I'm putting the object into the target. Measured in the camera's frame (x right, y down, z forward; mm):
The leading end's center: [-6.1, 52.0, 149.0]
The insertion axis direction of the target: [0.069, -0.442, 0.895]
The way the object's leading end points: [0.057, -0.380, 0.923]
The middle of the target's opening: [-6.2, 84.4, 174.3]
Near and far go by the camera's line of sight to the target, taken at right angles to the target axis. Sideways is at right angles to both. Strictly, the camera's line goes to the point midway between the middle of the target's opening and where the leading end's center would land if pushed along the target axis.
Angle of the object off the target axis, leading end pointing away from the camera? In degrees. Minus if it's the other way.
4
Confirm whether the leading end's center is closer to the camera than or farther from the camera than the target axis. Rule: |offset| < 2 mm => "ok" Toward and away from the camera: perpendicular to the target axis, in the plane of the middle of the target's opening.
closer
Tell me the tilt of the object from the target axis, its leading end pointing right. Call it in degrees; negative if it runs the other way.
0
